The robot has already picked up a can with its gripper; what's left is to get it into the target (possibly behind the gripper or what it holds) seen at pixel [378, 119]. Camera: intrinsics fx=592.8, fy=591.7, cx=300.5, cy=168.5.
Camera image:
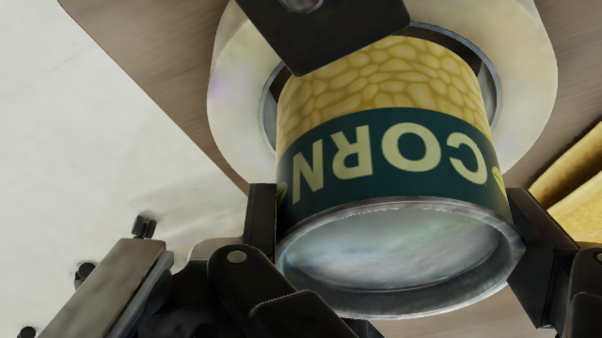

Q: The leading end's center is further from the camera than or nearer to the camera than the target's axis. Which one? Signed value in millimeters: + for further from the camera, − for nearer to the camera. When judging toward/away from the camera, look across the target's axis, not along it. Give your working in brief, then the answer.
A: Leading end at (377, 111), target at (378, 119)
Gap along the axis ≈ 4.1 mm
Pushed straight in, it lands at (376, 102)
Its miss has a component of 17.3 px nearer to the camera
Scale that way ≈ 2.19 px/mm
Offset = 17.3 / 2.19 = 7.9 mm
=> -7.9
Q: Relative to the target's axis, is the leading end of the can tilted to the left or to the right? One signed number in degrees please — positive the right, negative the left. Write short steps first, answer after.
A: Leading end at (377, 111)
50 mm back along its center line: (391, 250)
If it were straight, that would be at (392, 244)
The difference has a component of 1.7 px to the left
At about 3.81 px/mm, that's 1.7 / 3.81 = 0.4 mm
Its rear end leans asin(0.4 / 50) = 0° that way
=> 0
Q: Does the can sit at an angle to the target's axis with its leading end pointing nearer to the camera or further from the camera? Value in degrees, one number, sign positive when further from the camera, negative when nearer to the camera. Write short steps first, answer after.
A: Leading end at (377, 111)
50 mm back along its center line: (391, 250)
If it were straight, that would be at (392, 244)
The difference has a component of 7.1 px further from the camera
At about 2.05 px/mm, that's 7.1 / 2.05 = 3.5 mm
Its rear end leans asin(3.5 / 50) = 4° that way, so its leading end points nearer to the camera
=> -4
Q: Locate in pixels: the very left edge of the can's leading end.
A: (279, 123)
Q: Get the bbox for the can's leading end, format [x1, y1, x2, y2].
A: [277, 34, 480, 170]
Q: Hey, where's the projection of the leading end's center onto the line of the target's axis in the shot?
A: (379, 128)
